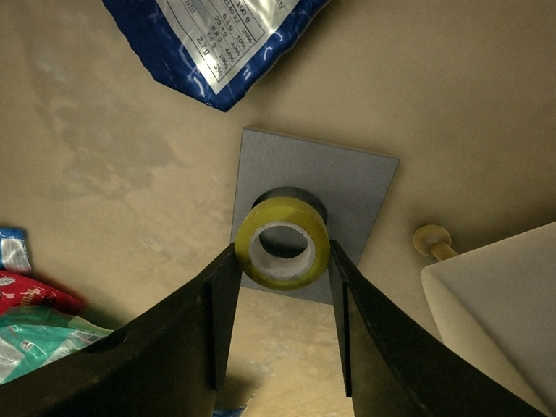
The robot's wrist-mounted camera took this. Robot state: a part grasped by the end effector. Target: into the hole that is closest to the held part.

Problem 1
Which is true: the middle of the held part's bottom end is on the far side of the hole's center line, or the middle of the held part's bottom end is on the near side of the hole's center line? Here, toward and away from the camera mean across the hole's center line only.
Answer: near side

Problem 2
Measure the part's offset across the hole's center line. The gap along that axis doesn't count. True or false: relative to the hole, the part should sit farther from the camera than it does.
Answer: True

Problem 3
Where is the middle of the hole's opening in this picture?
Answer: (288, 224)

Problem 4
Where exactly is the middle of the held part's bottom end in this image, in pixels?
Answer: (283, 237)

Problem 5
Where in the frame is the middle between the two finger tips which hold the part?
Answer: (282, 237)

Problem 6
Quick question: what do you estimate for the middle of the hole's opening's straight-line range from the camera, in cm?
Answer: 14.9 cm

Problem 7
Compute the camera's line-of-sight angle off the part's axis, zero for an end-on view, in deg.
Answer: 27°

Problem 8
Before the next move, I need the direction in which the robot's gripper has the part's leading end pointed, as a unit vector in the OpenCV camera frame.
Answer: [0.10, -0.33, 0.94]

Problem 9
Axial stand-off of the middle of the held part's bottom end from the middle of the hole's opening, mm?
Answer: 19.4 mm

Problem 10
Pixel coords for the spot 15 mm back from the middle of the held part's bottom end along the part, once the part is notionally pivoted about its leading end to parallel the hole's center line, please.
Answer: (282, 252)

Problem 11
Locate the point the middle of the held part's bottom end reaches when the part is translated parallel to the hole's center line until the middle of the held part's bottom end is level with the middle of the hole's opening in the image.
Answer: (285, 221)
